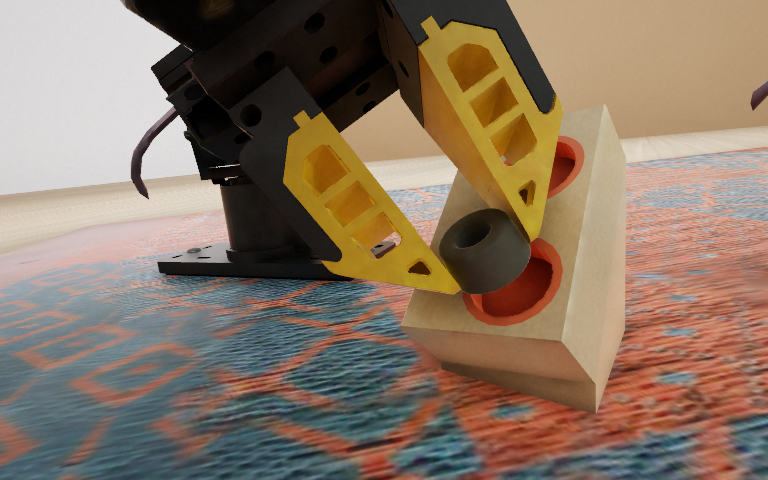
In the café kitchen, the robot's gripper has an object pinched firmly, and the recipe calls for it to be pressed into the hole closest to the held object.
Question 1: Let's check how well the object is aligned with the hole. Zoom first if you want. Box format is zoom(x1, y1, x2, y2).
zoom(440, 180, 610, 350)
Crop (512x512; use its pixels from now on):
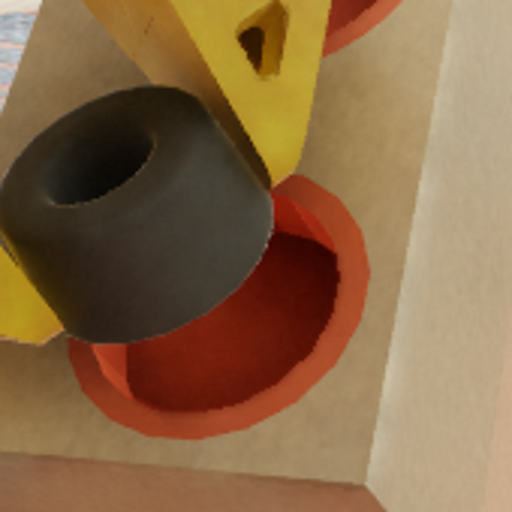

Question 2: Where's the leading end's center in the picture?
(156, 256)

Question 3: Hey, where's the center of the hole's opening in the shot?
(208, 296)

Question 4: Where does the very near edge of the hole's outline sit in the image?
(278, 382)

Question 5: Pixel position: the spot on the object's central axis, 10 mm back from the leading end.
(112, 186)

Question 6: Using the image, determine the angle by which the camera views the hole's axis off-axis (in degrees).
40°

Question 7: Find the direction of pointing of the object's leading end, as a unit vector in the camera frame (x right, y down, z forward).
[0.54, 0.72, 0.43]

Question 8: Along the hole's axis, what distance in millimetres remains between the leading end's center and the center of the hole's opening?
6.7 mm

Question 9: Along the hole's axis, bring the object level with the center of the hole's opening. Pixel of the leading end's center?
(184, 291)

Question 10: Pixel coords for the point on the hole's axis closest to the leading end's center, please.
(180, 261)

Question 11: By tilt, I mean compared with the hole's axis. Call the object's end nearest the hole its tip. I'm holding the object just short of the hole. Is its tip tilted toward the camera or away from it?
Toward the camera.

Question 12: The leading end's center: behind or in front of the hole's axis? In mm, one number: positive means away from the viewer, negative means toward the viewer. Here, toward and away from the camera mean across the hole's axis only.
2.4

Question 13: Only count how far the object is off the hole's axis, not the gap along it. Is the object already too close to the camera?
No
